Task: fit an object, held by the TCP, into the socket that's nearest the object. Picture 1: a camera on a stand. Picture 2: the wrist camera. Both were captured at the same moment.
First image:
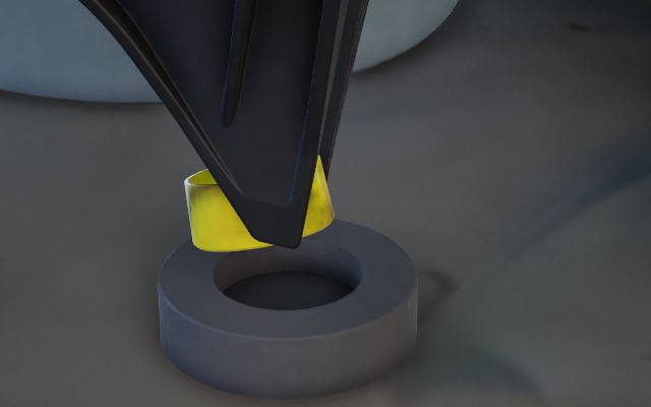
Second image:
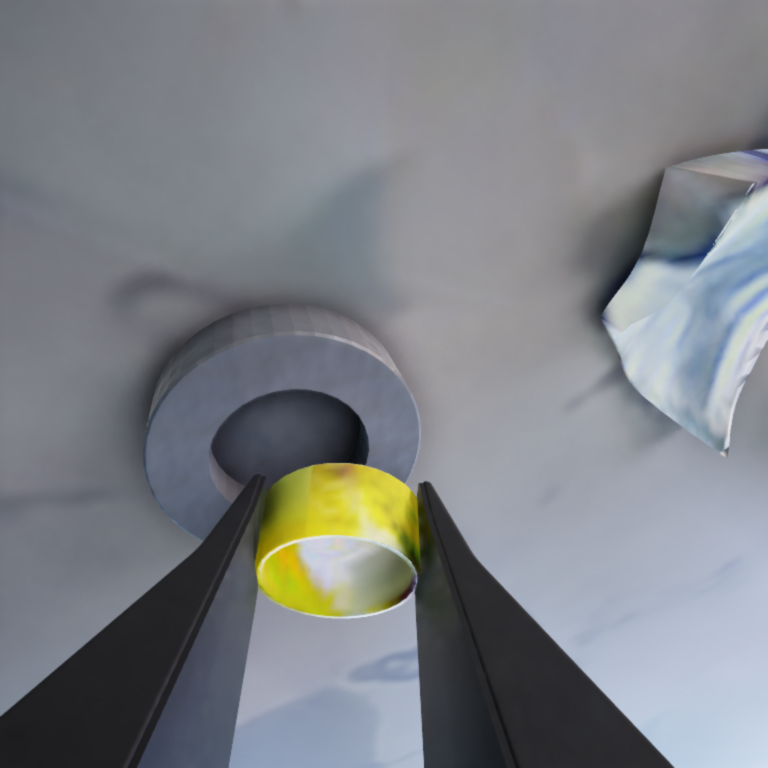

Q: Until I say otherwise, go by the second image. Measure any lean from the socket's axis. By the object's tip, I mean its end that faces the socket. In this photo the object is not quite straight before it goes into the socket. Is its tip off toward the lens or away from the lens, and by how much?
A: Toward the lens, 9°

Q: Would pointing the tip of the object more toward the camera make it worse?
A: Yes

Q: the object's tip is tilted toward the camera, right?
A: yes

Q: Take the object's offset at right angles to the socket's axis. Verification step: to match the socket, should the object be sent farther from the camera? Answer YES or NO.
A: NO

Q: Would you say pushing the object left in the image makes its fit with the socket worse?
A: No

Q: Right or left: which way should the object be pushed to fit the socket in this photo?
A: It should be pushed to the left.

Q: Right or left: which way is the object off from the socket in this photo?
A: It's off to the right.

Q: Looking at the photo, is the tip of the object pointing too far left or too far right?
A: It's pointing too far right.
